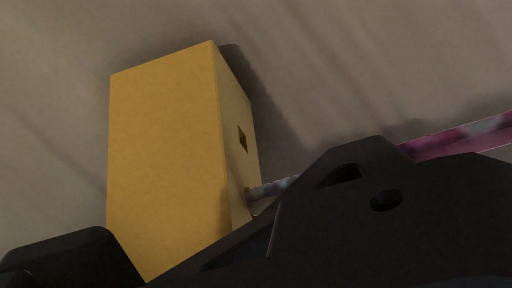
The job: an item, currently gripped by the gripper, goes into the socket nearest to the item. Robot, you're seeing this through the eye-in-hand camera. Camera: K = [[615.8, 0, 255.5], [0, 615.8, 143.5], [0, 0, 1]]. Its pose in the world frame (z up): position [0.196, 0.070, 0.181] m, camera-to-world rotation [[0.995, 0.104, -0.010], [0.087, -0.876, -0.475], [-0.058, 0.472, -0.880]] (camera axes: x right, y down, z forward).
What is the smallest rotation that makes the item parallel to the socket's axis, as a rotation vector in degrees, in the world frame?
[-2, 5, -4]
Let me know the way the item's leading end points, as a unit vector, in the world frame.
[-0.87, -0.49, -0.09]
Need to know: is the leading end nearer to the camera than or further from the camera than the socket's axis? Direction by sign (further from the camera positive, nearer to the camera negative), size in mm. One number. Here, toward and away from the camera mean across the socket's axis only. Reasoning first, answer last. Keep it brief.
Leading end at (250, 203), socket at (250, 202)
Gap along the axis ≈ 1.0 mm
Pushed straight in, it lands at (246, 204)
Its miss has a component of 4.6 px nearer to the camera
Scale that way ≈ 0.98 px/mm
Offset = 4.6 / 0.98 = 4.7 mm
Answer: -4.7
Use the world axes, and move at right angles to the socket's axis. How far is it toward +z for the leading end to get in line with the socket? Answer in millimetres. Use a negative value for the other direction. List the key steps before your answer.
Move toward the bottom of the picture ≈ 0.0 mm, along [0.37, -0.77, 0.51]
Move further from the camera ≈ 4.7 mm, along [0.22, -0.46, -0.86]
z: 0.0 × 0.51 + 4.7 × -0.86 = -4.0 mm
Answer: -4.0
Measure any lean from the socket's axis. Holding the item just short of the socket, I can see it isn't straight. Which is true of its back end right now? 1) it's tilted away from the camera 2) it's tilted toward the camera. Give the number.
2
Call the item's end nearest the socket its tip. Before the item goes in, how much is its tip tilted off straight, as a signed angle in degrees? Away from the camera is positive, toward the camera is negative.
+6°
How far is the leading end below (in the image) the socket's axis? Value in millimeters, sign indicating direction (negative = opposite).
0.0
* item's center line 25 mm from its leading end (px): (342, 176)
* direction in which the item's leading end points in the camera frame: [-0.90, 0.29, 0.32]
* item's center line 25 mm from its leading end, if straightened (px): (344, 175)
